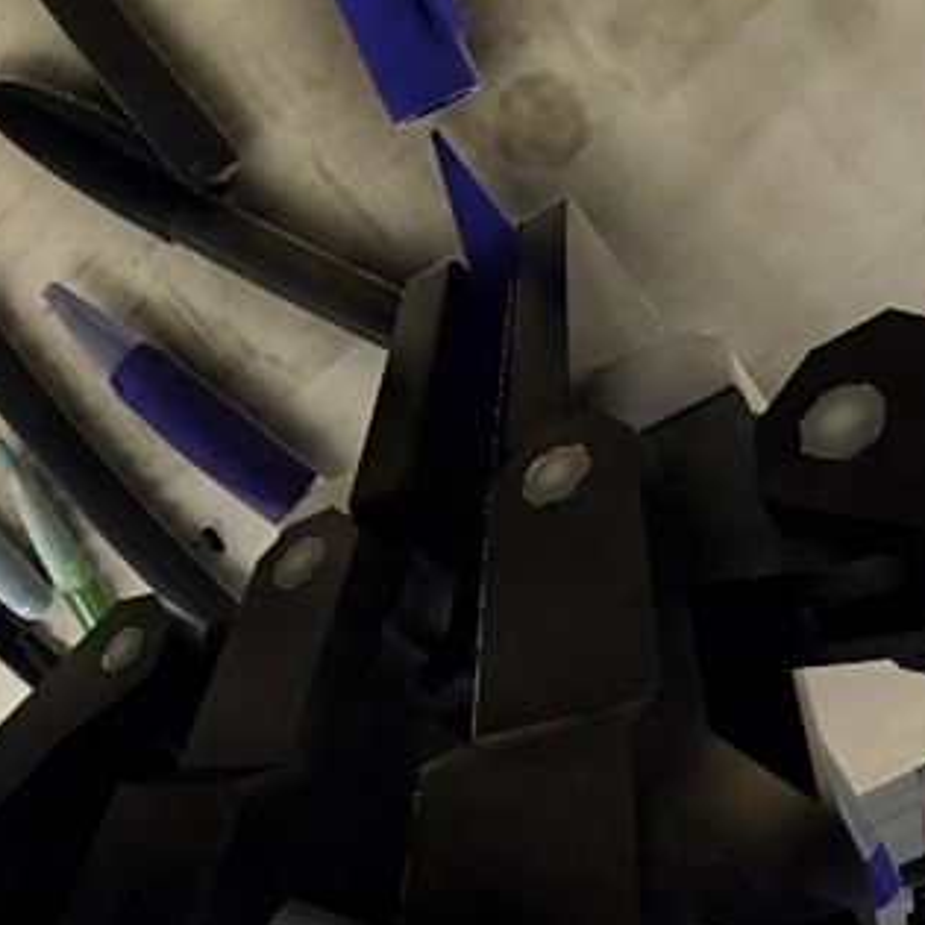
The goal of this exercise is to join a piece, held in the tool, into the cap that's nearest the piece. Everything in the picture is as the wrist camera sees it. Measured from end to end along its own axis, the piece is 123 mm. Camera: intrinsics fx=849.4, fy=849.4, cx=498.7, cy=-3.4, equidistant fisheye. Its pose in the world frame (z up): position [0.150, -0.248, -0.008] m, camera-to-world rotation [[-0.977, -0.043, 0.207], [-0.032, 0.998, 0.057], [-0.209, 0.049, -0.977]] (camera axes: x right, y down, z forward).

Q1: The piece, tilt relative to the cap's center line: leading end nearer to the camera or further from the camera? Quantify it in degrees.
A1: 12° further
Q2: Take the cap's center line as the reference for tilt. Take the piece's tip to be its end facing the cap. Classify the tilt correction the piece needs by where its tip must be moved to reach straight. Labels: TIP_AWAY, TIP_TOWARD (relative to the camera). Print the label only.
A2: TIP_TOWARD
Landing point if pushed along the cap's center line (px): (425, 114)
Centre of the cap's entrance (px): (438, 106)
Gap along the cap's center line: 2 mm
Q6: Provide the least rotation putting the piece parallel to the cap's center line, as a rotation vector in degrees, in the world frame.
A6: [-10, -5, -4]
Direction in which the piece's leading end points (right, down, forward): [-0.46, -0.82, 0.35]
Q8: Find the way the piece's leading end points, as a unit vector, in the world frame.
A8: [0.55, -0.78, -0.28]
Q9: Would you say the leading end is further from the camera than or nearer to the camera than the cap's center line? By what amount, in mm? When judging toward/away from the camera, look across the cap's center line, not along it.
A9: Hard to tell from this view: probably between 4 mm nearer and 17 mm further. I'd look again from closer, or from another side.
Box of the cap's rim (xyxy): [402, 89, 473, 123]
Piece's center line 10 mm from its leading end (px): (470, 204)
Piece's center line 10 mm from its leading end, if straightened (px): (470, 205)
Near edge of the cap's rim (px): (437, 103)
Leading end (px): (433, 130)
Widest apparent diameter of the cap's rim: 79 px
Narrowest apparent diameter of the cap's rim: 5 px
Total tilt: 12°
